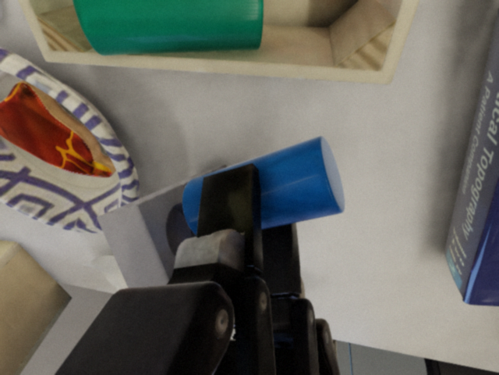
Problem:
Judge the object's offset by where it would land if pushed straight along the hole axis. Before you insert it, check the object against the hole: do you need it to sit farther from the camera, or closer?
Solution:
Farther
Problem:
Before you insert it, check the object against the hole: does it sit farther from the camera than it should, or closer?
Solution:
Closer
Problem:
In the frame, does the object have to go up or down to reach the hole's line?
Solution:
It has to go down in the frame.
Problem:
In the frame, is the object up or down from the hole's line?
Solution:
It's up from the line in the frame.
